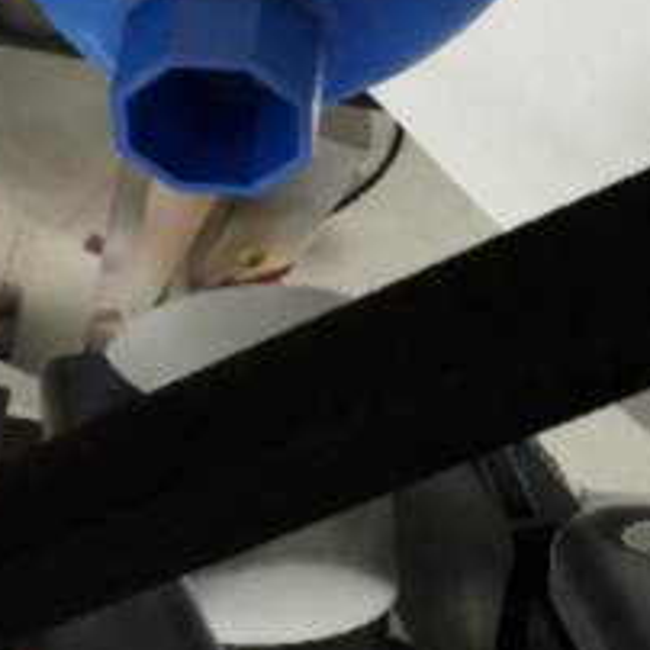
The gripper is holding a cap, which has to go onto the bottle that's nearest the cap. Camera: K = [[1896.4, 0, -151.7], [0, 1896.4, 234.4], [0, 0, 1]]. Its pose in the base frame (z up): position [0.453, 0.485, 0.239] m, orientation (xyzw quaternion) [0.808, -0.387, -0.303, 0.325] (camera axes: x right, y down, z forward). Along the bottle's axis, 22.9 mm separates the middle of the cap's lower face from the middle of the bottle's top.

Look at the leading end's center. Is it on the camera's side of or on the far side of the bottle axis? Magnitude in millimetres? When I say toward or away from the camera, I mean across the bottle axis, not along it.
Far side, 3 mm
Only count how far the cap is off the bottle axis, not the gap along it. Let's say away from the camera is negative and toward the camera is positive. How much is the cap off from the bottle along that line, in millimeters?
-3 mm
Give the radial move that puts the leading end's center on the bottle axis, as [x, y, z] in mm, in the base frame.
[-1.4, 6.6, 0.0]
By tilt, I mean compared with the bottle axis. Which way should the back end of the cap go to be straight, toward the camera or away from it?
Toward the camera, by 8°.
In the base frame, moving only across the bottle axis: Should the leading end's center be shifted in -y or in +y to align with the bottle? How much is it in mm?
+y, 7 mm
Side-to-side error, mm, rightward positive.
6 mm
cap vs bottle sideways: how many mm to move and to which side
6 mm, left
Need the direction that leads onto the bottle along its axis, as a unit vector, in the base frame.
[0.00, 0.00, -1.00]
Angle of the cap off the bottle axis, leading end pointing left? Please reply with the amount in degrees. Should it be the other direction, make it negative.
14
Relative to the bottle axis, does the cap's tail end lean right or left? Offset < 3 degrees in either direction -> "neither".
Right
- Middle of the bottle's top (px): (211, 128)
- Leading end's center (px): (248, 350)
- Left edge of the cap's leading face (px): (102, 357)
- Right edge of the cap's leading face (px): (395, 343)
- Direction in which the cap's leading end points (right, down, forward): [-0.01, -0.86, 0.52]
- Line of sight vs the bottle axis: 47 degrees
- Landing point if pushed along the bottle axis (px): (274, 157)
